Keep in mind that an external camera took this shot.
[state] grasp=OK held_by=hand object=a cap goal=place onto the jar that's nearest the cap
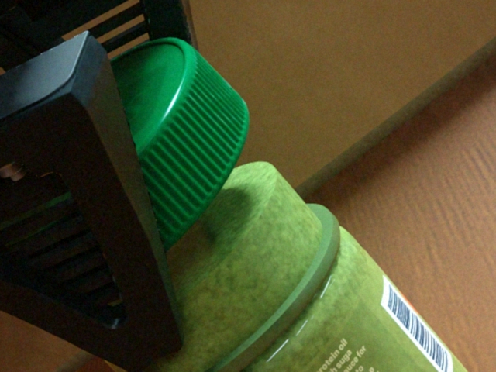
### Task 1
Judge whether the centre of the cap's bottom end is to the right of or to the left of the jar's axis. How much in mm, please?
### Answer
right, 0.8 mm
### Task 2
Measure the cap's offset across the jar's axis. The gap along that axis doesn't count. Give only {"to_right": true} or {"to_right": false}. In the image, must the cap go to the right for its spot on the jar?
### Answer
{"to_right": false}
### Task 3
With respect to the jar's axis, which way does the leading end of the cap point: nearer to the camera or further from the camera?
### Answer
further
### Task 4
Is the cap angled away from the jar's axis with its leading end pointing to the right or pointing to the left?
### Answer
right
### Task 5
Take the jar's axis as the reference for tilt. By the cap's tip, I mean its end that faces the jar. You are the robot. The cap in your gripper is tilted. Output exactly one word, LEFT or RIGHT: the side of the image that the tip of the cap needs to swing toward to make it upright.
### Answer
LEFT
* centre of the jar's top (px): (176, 248)
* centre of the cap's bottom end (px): (136, 199)
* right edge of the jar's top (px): (271, 162)
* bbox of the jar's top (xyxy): [79, 161, 277, 341]
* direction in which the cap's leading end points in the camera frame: [0.62, 0.66, 0.42]
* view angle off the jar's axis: 72.8 degrees
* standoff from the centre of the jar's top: 15.4 mm
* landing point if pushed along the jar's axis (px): (178, 246)
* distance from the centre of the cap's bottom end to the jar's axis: 0.8 mm
